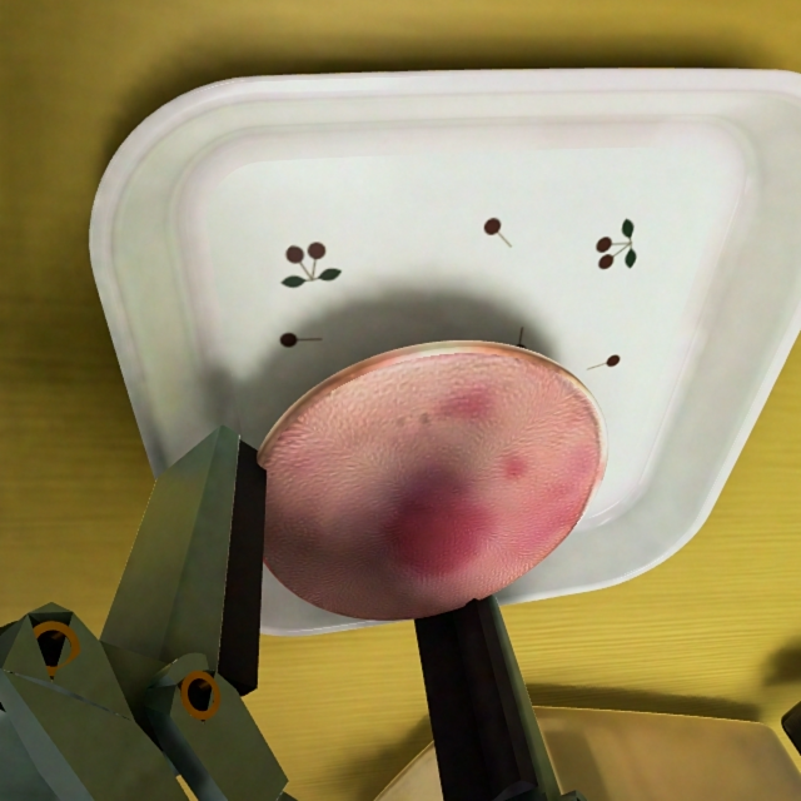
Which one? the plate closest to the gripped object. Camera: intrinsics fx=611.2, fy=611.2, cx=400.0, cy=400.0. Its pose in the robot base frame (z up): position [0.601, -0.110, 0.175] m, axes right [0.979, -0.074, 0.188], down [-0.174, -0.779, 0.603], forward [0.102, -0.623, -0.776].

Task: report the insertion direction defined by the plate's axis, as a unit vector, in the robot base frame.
[0.00, 0.00, -1.00]

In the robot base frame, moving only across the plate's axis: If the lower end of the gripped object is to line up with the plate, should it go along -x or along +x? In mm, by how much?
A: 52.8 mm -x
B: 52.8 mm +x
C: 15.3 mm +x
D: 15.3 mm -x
C

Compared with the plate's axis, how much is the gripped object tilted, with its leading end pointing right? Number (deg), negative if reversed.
-2

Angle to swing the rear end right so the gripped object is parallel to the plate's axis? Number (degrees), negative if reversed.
-2

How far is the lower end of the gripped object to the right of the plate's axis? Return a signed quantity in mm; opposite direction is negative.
-17.7

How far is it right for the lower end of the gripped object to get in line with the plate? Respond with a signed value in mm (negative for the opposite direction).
17.7

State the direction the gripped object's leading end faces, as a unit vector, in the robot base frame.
[-0.02, -0.03, -1.00]

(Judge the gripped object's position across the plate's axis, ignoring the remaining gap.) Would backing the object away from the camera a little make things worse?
Yes

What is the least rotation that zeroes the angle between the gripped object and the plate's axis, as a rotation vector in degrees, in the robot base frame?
[2, -1, 0]

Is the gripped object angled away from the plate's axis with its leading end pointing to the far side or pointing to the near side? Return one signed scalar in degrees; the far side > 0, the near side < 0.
1

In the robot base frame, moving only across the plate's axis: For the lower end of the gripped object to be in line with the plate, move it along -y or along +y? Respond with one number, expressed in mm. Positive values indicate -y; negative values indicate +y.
-11.9

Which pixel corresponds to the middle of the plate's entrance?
[485, 428]

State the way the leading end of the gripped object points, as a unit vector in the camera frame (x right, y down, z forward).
[-0.21, -0.58, 0.79]

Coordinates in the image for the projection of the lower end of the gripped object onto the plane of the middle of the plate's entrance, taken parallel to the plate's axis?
[425, 475]
